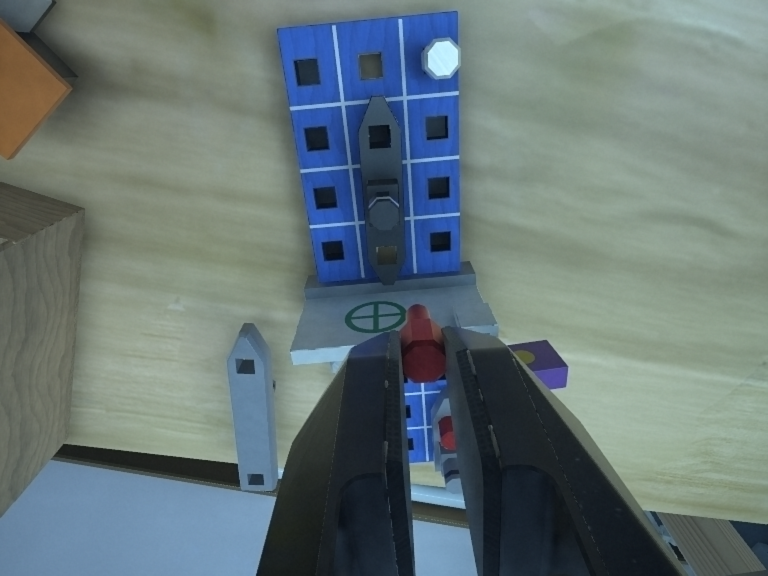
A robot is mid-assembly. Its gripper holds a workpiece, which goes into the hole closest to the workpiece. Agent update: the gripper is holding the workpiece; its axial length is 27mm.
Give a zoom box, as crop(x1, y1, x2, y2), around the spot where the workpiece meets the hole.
crop(280, 200, 530, 450)
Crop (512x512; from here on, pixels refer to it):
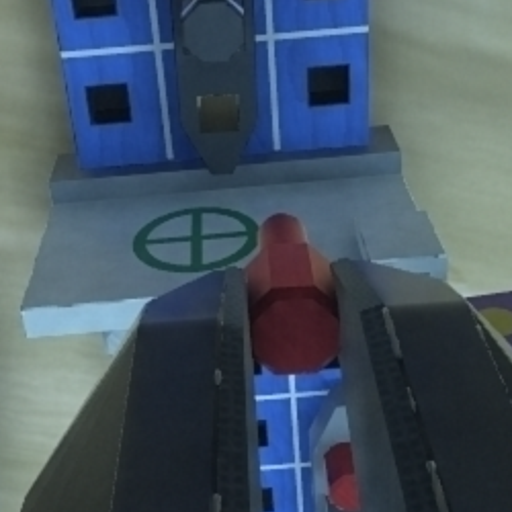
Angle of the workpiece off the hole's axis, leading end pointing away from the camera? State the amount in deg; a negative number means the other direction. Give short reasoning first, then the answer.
If it were straight, the workpiece would be seen about 30° from end-on
It's seen about 26° from end-on
Its tail end leans 30 - 26 = 4° closer to the camera, so its leading end points farther from the camera
Final answer: 4
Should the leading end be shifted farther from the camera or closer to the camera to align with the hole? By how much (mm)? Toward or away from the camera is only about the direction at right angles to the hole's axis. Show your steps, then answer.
Leading end at (280, 226), hole at (218, 113)
Gap along the axis ≈ 53.9 mm
Pushed straight in, it lands at (257, 84)
Its miss has a component of 24.6 px closer to the camera
Scale that way ≈ 4.97 px/mm
Offset = 24.6 / 4.97 = 4.9 mm
Final answer: farther, 4.9 mm
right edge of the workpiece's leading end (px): (299, 224)
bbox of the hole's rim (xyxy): [197, 93, 239, 133]
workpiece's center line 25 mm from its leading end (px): (294, 326)
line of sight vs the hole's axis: 22°
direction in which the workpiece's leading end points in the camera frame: [0.01, -0.39, 0.92]
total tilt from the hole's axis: 4°
